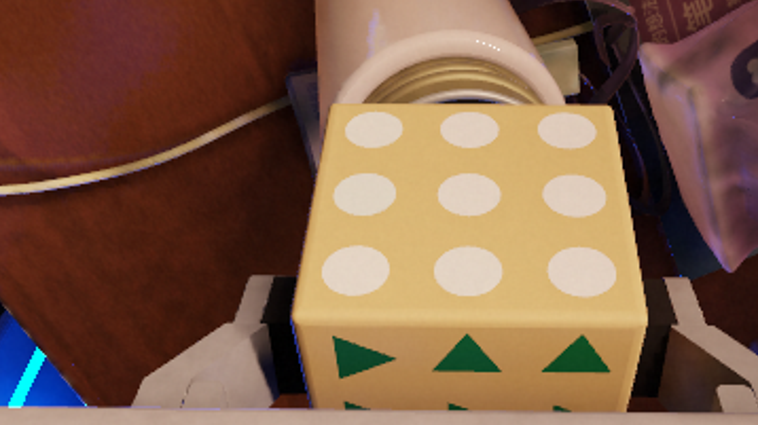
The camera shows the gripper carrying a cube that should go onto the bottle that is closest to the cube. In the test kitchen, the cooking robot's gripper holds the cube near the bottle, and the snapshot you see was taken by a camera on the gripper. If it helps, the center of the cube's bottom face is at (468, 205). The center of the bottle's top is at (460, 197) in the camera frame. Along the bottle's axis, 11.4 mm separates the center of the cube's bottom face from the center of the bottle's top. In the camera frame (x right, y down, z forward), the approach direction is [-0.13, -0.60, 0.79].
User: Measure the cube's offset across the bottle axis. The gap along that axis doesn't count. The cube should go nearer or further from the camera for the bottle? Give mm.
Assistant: Further, 4.3 mm.
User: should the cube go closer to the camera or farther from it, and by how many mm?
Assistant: farther from the camera, 4.3 mm
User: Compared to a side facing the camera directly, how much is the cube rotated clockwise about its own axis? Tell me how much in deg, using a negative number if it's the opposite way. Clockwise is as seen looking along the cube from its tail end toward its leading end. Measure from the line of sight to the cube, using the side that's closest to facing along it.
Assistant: 0
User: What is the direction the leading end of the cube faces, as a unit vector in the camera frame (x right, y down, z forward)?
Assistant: [0.03, -0.75, 0.66]
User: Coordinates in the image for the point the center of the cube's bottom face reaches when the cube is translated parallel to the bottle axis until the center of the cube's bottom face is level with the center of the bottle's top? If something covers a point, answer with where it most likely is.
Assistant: (460, 180)
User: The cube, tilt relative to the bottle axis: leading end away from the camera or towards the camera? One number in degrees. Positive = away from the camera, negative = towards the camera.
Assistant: -9
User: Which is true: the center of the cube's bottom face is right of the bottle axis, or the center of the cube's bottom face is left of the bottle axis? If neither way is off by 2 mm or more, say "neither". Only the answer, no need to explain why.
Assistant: neither
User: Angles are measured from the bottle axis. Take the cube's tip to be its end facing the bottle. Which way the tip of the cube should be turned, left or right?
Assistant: It should be turned to the left.
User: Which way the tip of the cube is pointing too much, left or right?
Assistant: It points too much to the right.
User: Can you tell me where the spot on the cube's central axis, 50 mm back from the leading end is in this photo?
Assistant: (466, 386)
